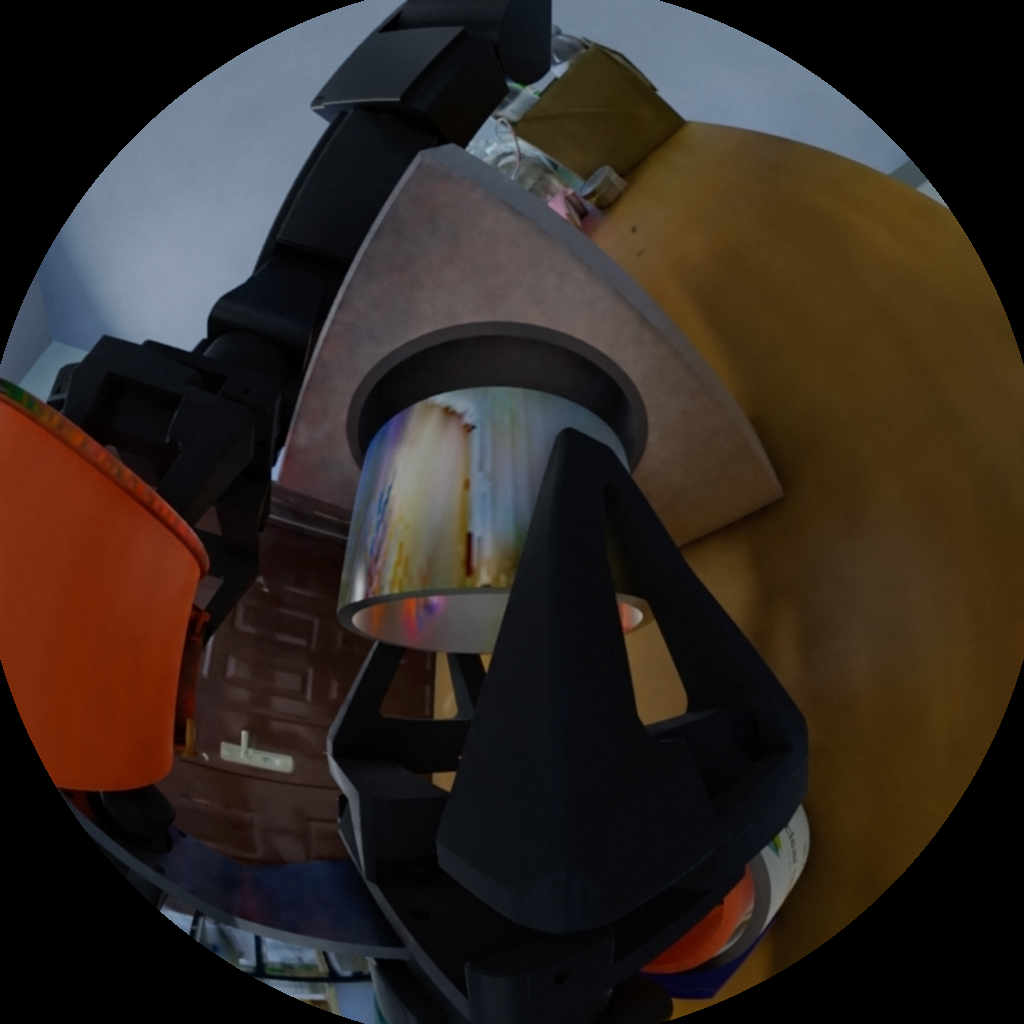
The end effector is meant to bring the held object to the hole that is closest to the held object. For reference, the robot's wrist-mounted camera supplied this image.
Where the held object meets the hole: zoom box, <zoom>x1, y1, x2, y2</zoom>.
<zoom>230, 290, 750, 810</zoom>
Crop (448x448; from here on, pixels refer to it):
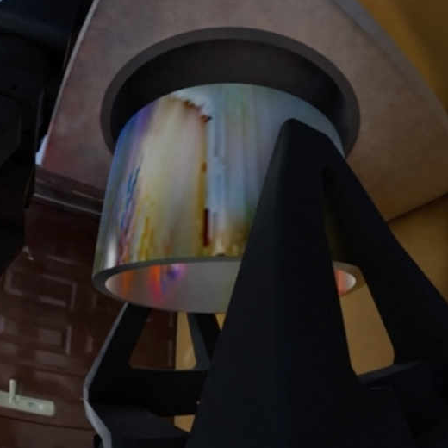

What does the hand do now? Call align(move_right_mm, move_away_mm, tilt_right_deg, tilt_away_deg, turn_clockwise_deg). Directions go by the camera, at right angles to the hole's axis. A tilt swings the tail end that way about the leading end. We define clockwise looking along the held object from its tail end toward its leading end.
align(0.2, -11.1, -1, -1, 0)

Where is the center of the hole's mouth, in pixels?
(229, 143)

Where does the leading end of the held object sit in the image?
(228, 169)

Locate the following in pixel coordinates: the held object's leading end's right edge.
(336, 170)

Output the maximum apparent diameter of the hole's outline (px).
240

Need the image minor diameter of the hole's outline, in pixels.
162

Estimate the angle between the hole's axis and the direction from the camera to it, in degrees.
50.3

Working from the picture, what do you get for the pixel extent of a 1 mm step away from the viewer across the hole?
1.8

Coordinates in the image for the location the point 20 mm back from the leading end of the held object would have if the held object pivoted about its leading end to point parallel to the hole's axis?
(228, 218)

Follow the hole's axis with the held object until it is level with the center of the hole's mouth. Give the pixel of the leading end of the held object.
(229, 161)
